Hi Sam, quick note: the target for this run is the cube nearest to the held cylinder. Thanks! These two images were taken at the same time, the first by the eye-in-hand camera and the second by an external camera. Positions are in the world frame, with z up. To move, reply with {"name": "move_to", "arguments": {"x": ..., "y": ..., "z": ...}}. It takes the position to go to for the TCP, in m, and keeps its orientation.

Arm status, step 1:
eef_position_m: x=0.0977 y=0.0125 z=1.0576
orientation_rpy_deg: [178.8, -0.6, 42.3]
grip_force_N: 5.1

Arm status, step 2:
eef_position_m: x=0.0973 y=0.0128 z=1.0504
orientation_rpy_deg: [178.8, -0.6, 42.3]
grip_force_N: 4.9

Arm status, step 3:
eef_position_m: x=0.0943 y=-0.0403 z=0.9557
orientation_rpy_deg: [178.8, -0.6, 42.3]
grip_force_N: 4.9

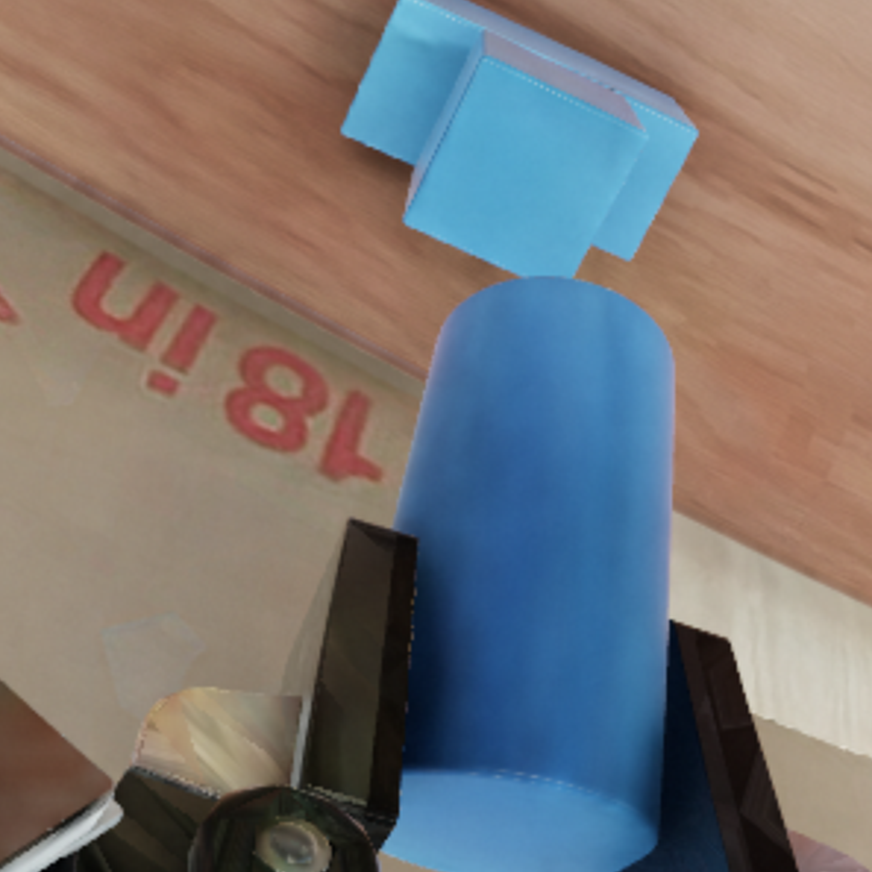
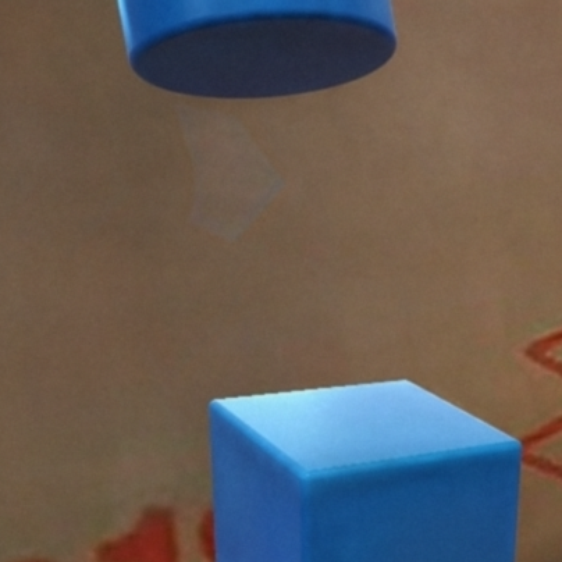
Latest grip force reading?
4.9 N
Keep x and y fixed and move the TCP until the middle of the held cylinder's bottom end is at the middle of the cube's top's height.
{"name": "move_to", "arguments": {"x": 0.0943, "y": -0.0403, "z": 0.9151}}
